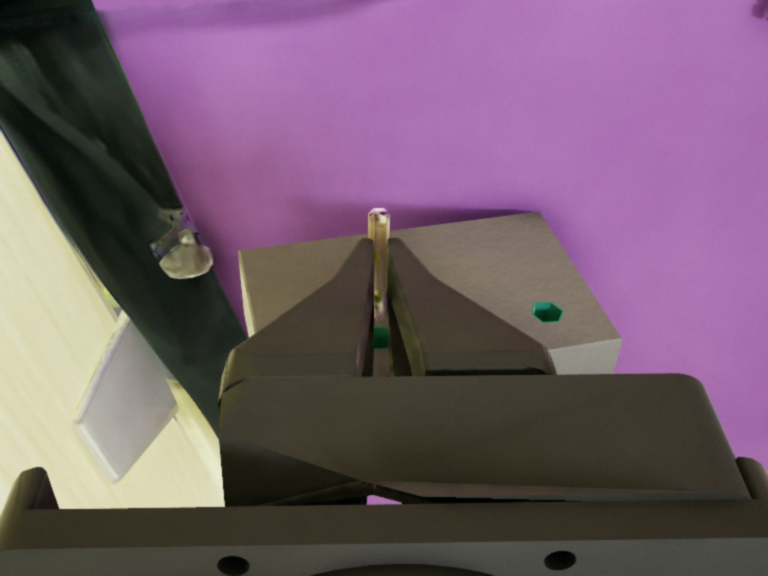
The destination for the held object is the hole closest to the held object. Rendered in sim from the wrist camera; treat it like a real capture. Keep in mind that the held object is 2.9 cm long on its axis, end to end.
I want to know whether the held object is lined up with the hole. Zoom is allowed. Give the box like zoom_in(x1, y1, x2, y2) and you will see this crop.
zoom_in(290, 190, 480, 380)
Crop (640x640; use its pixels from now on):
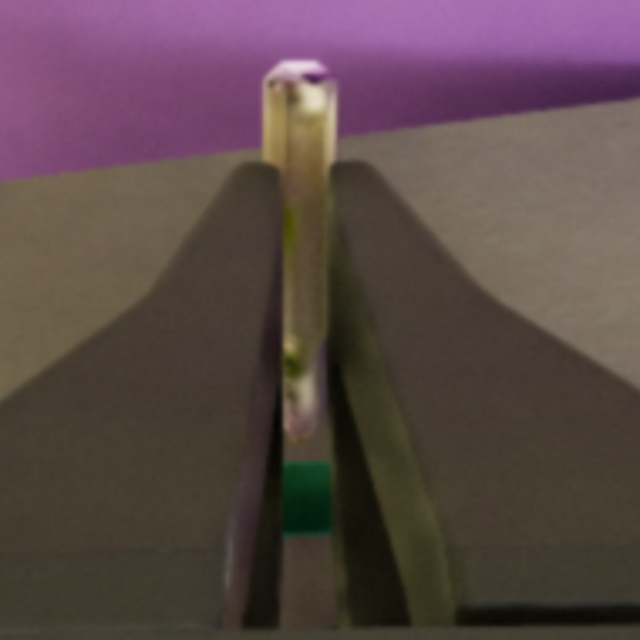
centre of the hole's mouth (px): (305, 498)
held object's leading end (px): (300, 438)
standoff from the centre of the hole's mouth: 7.8 mm
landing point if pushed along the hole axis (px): (297, 517)
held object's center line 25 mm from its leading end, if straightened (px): (309, 158)
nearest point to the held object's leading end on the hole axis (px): (308, 419)
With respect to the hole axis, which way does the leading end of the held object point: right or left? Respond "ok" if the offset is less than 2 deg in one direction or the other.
ok
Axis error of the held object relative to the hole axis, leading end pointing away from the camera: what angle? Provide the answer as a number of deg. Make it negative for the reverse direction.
-7
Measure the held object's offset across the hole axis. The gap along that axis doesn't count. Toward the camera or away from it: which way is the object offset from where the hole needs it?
Toward
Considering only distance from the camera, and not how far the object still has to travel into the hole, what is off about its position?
It is too close to the camera
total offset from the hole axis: 2.1 mm
